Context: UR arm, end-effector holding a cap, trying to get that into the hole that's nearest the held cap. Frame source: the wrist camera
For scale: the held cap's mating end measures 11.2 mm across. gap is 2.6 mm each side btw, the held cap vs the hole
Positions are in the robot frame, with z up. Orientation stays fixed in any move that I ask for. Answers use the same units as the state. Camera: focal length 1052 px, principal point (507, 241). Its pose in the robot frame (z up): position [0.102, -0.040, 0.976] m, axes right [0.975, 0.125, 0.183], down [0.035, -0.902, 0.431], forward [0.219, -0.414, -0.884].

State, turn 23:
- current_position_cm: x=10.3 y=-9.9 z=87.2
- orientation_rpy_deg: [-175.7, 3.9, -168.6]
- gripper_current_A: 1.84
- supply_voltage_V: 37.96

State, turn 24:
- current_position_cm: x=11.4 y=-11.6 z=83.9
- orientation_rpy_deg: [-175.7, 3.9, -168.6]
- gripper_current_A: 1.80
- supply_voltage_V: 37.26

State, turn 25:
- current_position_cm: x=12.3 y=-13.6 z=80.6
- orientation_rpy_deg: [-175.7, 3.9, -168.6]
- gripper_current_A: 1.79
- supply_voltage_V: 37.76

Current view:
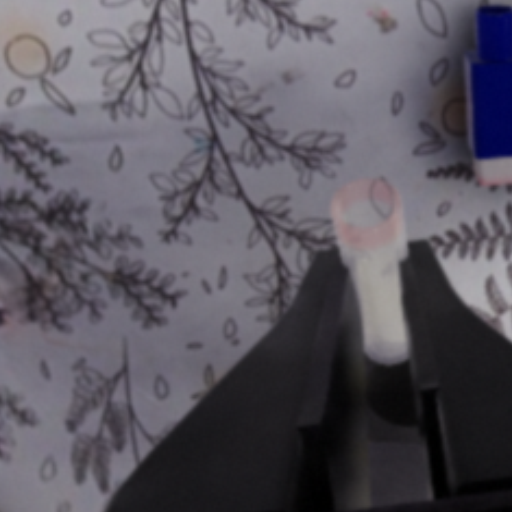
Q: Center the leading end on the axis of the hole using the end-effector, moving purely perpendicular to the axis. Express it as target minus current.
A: x=0.4 y=-0.2 z=0.6
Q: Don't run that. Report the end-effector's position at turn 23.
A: x=10.3 y=-9.9 z=87.2
